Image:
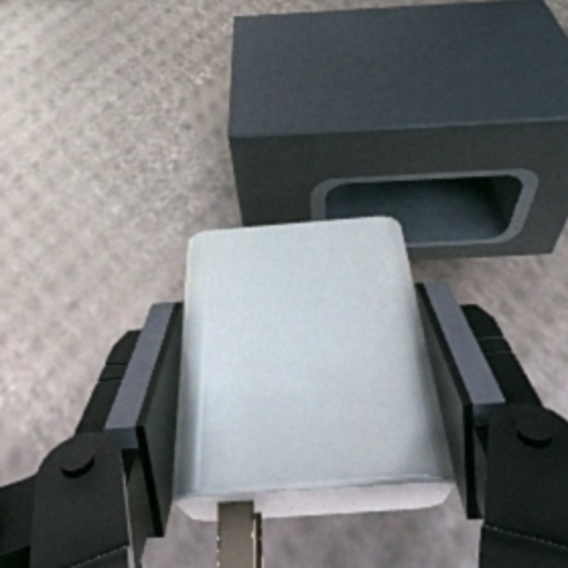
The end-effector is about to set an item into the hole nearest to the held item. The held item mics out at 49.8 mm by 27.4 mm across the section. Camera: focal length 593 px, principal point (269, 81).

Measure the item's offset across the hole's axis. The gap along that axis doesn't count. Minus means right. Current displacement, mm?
32.7 mm
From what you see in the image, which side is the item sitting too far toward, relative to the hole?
The left
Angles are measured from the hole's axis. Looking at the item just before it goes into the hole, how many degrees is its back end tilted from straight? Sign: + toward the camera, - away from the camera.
-5°
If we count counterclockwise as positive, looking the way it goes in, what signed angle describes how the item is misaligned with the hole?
2°
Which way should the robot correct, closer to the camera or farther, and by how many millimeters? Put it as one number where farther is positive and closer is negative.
+12.5 mm
